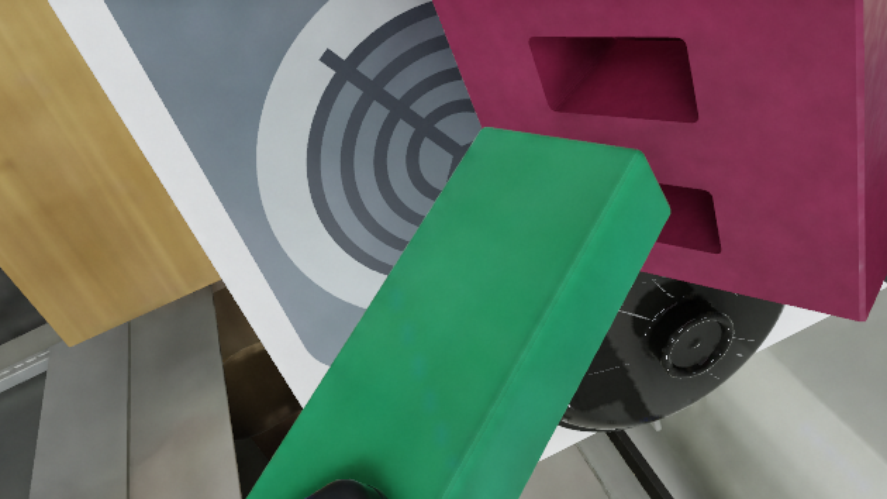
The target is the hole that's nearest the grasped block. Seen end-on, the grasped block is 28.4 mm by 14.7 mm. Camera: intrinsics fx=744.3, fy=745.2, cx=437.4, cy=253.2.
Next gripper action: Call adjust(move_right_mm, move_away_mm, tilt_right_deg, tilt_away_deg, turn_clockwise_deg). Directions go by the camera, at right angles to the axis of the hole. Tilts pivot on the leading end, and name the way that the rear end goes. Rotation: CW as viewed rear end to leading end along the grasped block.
adjust(-4.3, 6.6, -8, -12, 0)

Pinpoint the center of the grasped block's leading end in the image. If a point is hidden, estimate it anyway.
(574, 164)

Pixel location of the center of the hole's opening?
(609, 78)

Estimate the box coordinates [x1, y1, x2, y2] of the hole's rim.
[526, 36, 700, 123]

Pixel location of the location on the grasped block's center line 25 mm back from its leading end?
(492, 305)

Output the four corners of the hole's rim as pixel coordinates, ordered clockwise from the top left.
(526, 36), (685, 37), (700, 123), (550, 111)

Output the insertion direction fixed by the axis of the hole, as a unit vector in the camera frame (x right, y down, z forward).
[0.58, -0.68, 0.45]

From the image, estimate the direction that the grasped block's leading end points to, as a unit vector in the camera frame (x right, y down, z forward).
[0.51, -0.82, 0.26]

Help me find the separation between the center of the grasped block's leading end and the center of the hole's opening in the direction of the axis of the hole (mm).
24 mm

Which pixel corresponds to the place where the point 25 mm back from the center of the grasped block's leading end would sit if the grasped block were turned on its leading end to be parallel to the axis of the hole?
(481, 281)

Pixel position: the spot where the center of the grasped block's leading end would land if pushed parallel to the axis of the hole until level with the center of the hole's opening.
(649, 71)
